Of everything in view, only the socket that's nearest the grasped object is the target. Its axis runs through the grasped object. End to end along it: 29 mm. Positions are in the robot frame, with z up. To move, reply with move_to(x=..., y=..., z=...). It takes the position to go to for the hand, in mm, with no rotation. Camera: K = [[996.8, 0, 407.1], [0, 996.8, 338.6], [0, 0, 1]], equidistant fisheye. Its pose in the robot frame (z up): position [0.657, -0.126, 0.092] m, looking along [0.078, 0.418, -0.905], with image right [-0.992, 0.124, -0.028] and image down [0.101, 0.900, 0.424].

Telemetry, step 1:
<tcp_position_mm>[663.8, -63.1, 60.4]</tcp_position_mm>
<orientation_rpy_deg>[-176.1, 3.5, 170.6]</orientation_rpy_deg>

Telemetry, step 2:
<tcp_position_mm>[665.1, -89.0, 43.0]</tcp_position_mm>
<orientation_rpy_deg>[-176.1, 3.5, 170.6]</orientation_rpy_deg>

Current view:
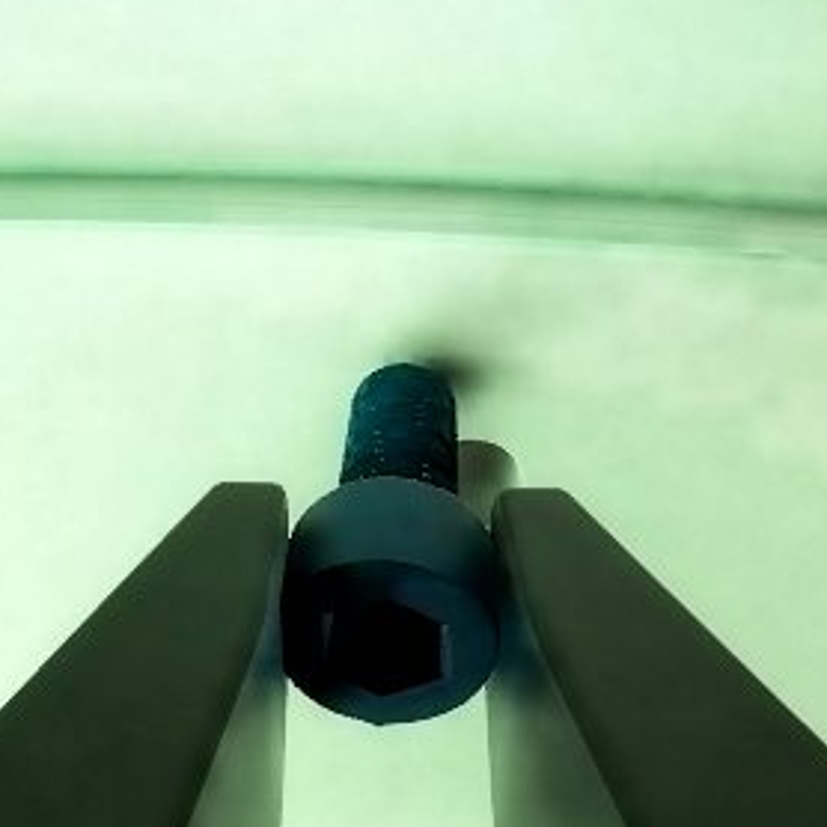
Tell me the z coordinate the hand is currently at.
43.0
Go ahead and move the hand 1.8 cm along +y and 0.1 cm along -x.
move_to(x=664.1, y=-71.0, z=43.0)
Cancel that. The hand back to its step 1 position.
move_to(x=663.8, y=-63.1, z=60.4)
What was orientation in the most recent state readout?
[-176.1, 3.5, 170.6]
